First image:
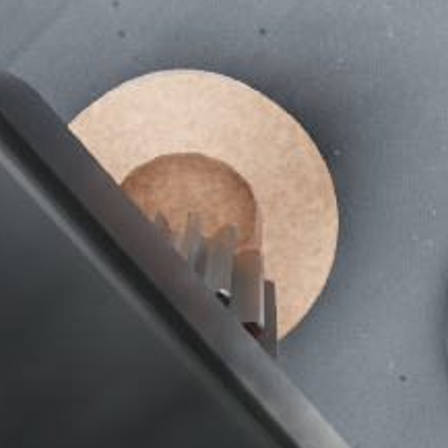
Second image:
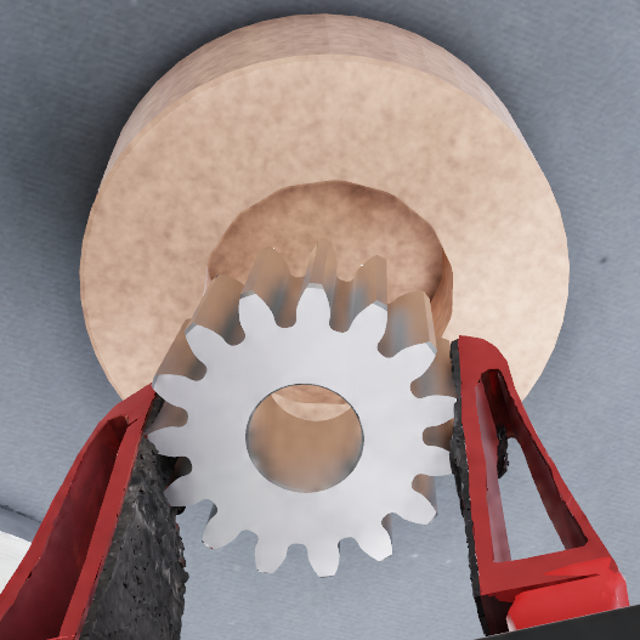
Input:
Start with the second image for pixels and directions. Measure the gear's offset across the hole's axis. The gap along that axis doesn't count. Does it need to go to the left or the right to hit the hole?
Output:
right
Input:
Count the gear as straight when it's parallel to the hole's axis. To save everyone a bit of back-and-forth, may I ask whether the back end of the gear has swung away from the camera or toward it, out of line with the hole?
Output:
Toward
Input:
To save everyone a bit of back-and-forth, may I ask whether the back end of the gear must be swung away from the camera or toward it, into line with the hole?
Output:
Away
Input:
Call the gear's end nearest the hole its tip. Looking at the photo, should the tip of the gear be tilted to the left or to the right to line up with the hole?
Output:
To the left.
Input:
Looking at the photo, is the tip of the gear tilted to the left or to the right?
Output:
To the right.
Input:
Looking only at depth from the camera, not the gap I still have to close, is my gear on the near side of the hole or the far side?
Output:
It's on the near side.
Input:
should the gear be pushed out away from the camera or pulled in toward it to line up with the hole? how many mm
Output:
pushed out away from the camera, 2.9 mm
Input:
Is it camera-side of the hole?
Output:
Yes.
